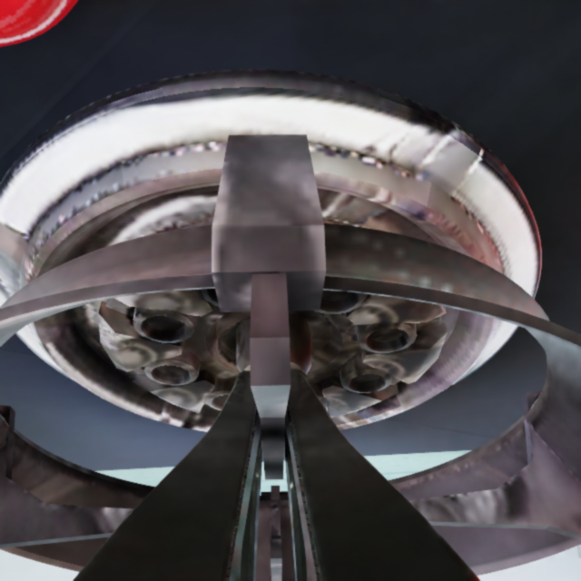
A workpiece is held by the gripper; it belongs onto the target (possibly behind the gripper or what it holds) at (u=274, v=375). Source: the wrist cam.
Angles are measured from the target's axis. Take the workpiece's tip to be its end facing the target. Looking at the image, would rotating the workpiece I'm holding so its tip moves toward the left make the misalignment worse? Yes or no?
Yes
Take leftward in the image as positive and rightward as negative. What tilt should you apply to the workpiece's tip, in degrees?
-1.5°
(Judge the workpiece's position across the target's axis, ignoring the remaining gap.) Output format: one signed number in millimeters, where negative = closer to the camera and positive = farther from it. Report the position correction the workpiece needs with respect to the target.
4
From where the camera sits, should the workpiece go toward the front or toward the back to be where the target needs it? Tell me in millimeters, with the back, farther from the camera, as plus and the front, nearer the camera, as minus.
+4 mm
